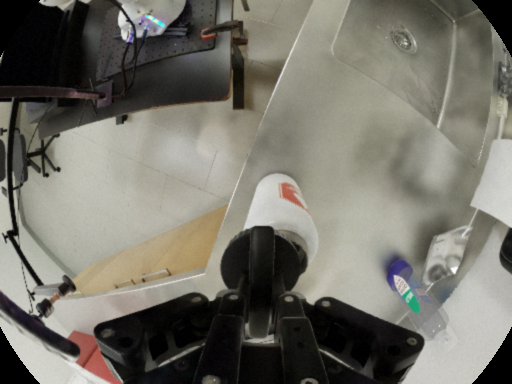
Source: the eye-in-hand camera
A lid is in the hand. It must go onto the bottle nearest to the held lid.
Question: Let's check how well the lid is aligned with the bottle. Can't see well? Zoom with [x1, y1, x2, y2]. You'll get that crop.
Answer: [130, 194, 320, 384]
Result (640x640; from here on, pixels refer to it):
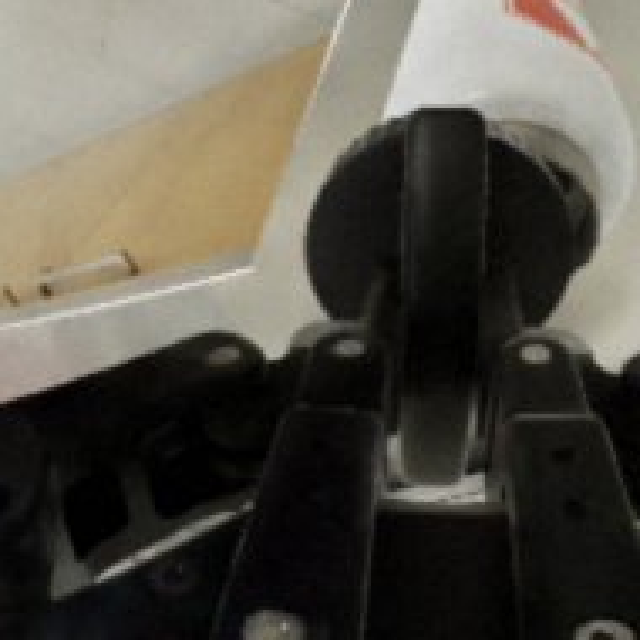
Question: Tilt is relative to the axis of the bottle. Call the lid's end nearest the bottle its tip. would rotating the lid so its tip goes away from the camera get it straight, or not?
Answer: no
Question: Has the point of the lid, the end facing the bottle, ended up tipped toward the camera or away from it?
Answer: Away from it
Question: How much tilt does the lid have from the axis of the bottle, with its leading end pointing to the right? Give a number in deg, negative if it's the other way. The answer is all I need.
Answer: -4
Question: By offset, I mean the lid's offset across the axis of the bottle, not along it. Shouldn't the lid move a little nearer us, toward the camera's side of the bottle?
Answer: No
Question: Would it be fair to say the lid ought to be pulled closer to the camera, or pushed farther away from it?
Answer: pushed
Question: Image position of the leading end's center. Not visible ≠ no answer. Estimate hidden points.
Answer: (439, 228)
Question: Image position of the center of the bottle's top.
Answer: (506, 234)
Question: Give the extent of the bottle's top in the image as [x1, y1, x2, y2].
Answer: [411, 151, 603, 303]
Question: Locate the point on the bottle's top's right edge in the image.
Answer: (603, 234)
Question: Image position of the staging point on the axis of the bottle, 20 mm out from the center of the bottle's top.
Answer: (508, 277)
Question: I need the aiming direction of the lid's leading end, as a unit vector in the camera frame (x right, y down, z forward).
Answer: [0.01, -0.03, 1.00]
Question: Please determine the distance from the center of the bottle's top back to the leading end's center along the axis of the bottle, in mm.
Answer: 10.1 mm
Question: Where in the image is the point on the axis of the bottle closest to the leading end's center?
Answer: (507, 255)
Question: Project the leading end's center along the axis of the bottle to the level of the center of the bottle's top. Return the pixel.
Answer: (441, 208)
